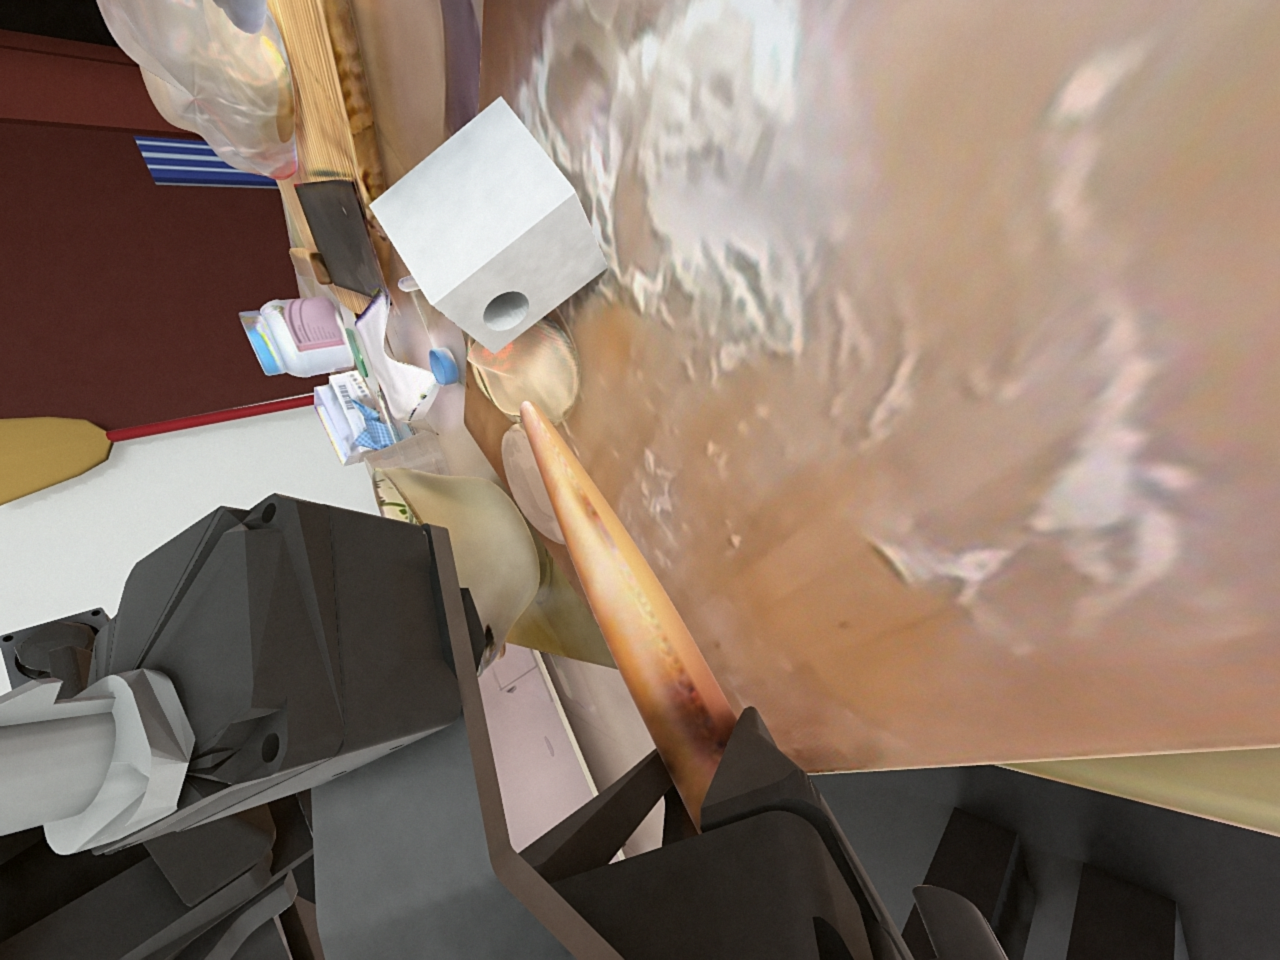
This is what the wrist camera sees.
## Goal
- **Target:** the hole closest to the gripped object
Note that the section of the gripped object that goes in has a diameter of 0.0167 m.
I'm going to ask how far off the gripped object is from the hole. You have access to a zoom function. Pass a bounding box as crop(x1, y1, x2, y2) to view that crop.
crop(350, 220, 680, 550)
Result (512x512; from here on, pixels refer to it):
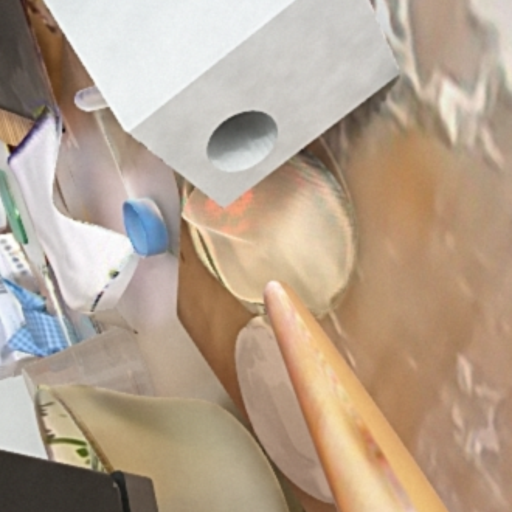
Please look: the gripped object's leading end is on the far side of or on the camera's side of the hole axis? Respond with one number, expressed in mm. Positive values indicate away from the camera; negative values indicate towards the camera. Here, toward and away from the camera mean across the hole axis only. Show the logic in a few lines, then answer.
Leading end at [272, 283], hole at [243, 142]
Gap along the axis ≈ 34.4 mm
Pushed straight in, it lands at [196, 166]
Its miss has a component of 3.5 px towards the camera
Scale that way ≈ 3.11 px/mm
Offset = 3.5 / 3.11 = 1.1 mm
Answer: -1.1
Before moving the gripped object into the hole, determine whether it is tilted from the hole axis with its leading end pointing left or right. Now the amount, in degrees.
right, 5 degrees
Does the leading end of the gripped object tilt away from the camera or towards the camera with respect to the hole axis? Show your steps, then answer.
If it were straight, the gripped object would be seen about 61° from end-on
It's seen about 71° from end-on
Its back end leans 71 - 61 = 10° away from the camera, so its leading end points towards the camera
Answer: towards
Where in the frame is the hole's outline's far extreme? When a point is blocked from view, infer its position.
[255, 164]
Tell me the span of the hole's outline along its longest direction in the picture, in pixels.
77 px
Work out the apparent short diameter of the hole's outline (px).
54 px
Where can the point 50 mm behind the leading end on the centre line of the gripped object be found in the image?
[381, 492]
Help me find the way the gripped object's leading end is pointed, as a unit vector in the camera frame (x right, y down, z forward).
[-0.47, -0.88, 0.07]
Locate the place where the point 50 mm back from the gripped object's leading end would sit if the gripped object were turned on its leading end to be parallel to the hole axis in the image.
[397, 478]
